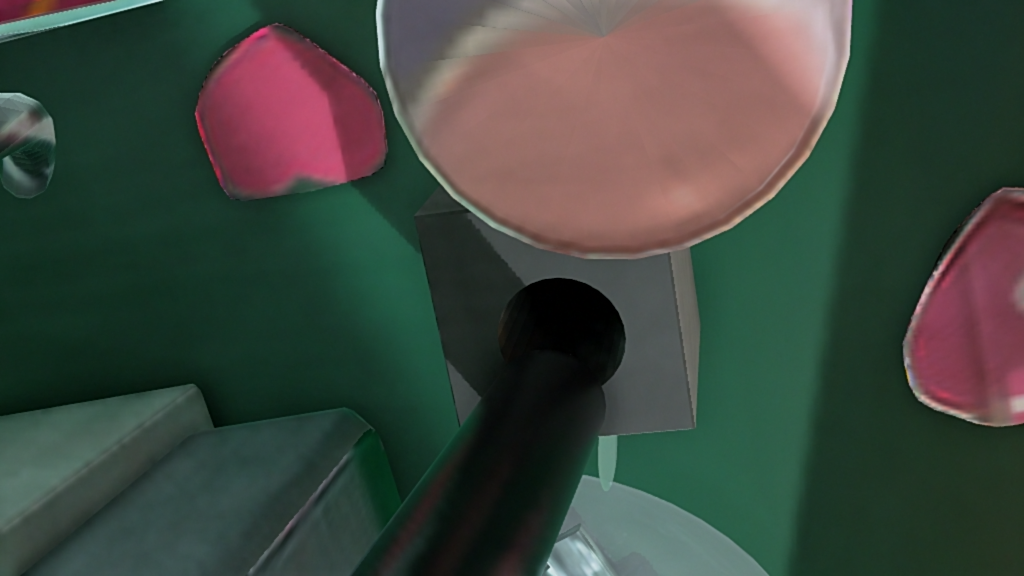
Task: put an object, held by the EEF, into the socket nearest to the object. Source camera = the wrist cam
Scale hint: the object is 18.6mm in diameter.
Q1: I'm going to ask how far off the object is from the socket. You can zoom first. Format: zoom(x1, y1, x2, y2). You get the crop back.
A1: zoom(330, 106, 800, 576)
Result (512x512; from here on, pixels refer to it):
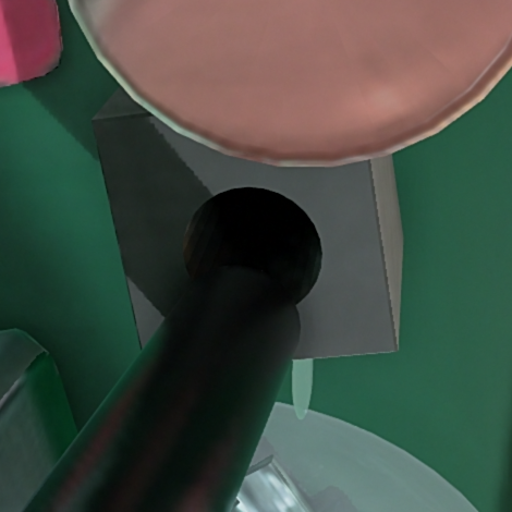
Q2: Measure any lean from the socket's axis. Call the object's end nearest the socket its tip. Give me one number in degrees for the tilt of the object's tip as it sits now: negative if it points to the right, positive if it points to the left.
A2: -4.4°
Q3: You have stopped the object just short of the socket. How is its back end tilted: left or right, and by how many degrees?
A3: Left, 4.4°
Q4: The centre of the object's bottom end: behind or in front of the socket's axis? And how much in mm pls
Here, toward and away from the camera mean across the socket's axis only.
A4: 11 mm behind
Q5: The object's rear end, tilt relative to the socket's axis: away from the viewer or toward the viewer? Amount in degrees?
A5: 6.2° toward
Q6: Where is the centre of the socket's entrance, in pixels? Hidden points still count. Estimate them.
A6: (251, 253)
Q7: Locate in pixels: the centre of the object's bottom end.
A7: (239, 322)
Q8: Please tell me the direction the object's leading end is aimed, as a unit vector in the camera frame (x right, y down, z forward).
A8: [0.21, -0.22, 0.95]
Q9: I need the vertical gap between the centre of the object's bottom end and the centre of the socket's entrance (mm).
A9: 2
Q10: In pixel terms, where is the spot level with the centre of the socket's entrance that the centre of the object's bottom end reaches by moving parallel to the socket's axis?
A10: (241, 318)
